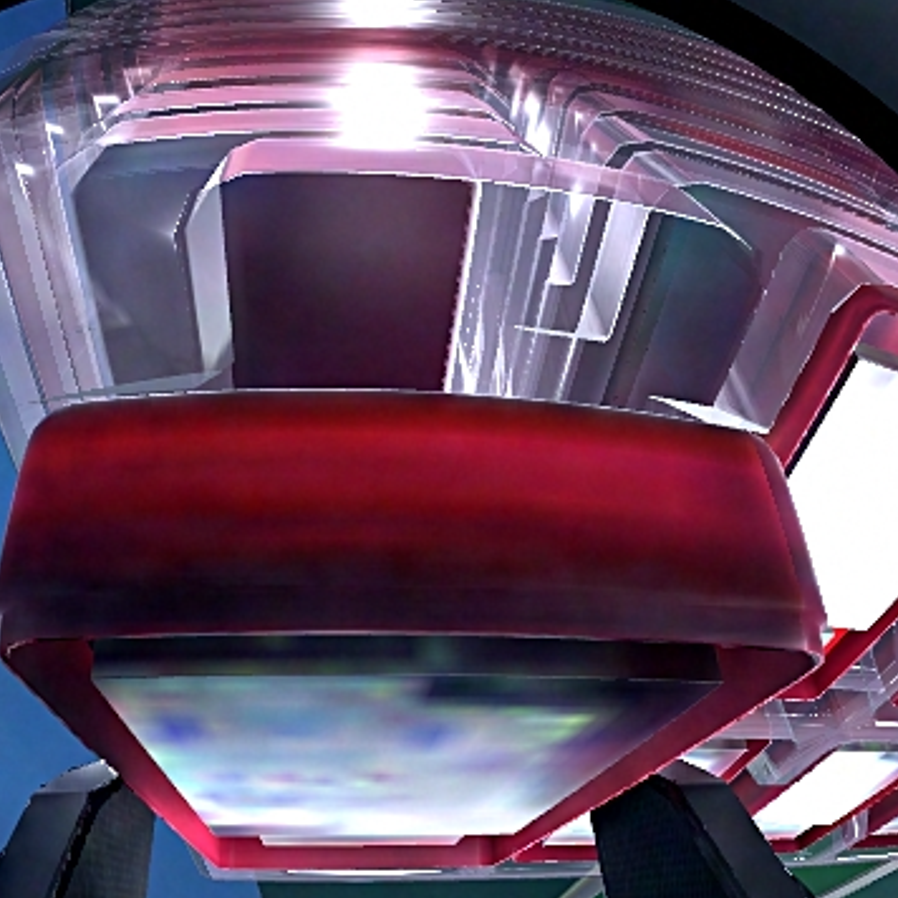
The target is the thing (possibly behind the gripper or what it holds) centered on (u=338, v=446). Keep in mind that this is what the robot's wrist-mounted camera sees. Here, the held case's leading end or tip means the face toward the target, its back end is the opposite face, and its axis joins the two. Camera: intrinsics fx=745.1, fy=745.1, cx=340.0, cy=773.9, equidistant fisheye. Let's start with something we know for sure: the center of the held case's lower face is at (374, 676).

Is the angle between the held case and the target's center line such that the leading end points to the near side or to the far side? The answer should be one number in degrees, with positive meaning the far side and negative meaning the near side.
-10

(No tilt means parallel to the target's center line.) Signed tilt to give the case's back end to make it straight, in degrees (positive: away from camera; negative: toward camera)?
-10°

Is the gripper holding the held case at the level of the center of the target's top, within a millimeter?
no

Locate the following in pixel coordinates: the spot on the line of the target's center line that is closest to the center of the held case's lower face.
(341, 691)

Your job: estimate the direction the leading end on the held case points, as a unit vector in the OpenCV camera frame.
[-0.01, -0.97, 0.25]

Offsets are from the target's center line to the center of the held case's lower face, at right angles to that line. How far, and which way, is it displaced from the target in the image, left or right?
4.6 mm right

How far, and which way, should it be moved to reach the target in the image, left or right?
4.6 mm left

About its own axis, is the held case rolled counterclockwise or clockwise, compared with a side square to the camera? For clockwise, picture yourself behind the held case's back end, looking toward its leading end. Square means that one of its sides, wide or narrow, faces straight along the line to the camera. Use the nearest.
clockwise

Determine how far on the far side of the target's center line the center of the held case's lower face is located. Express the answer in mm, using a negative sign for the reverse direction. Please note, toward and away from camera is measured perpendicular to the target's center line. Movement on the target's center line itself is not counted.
-3.8

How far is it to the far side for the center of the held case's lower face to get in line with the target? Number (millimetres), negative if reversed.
+3.8

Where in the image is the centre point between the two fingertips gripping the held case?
(372, 756)

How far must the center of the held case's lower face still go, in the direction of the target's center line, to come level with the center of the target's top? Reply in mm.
52.6 mm

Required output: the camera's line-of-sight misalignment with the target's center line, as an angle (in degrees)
40
